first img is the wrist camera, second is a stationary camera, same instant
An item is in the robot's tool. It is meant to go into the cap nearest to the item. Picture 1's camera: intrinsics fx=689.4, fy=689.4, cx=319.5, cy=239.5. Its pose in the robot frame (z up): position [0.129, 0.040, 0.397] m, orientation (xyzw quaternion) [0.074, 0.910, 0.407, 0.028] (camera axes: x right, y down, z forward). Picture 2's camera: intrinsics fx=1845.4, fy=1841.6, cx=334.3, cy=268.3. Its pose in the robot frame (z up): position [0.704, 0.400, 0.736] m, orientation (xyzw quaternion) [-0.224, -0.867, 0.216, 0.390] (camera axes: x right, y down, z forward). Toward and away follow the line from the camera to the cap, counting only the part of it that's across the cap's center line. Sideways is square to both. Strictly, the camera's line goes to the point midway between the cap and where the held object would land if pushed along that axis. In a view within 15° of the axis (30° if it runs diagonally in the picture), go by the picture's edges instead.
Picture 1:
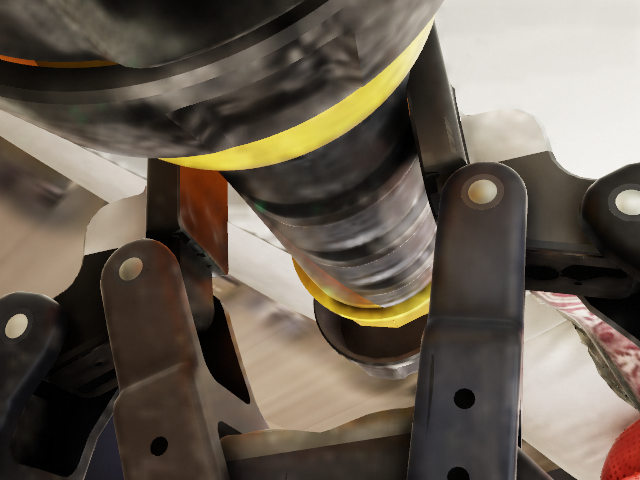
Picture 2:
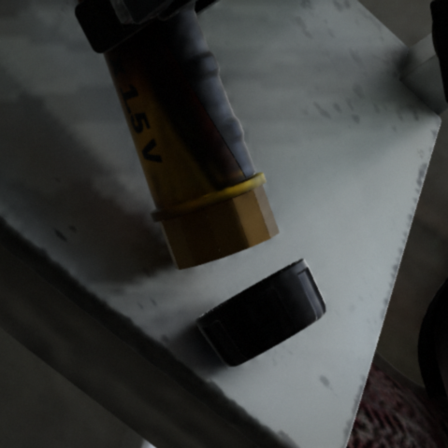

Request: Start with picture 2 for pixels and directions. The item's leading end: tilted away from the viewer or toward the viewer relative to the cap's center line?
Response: away
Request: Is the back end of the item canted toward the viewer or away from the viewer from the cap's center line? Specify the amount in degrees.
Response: toward, 6 deg
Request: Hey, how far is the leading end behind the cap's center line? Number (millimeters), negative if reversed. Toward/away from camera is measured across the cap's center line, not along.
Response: 5.5
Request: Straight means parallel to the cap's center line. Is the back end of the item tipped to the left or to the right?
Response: right
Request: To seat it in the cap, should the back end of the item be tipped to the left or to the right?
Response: left
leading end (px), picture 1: [384, 259]
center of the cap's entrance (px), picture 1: [384, 293]
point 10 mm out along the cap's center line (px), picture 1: [378, 281]
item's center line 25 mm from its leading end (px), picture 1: [372, 236]
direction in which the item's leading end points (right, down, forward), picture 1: [0.23, 0.30, 0.93]
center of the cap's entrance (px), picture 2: [249, 288]
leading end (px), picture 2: [227, 250]
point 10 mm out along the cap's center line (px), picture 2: [236, 268]
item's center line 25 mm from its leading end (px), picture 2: [207, 194]
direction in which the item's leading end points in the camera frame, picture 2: [0.33, 0.93, 0.12]
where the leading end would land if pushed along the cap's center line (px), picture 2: [249, 288]
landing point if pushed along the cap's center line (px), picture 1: [395, 282]
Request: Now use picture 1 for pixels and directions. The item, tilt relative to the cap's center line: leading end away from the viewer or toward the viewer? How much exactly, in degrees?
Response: away, 11 deg
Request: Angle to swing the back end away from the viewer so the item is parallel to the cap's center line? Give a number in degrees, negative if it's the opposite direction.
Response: 11
